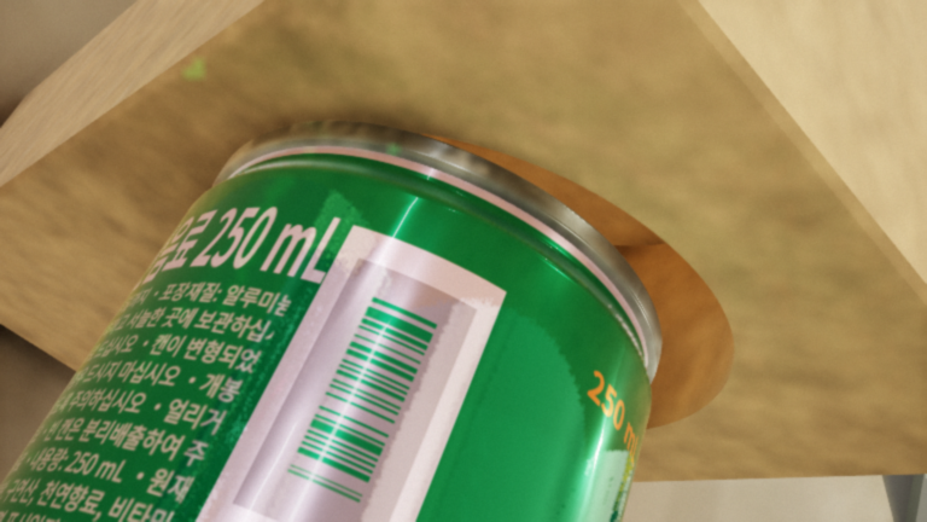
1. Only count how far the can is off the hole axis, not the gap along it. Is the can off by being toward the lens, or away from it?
Toward the lens, 1.0 mm.
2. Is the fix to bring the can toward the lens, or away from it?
Away from the lens, 1.0 mm.
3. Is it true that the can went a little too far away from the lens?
No
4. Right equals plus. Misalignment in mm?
-5.5 mm
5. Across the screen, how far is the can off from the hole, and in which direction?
5.5 mm to the left
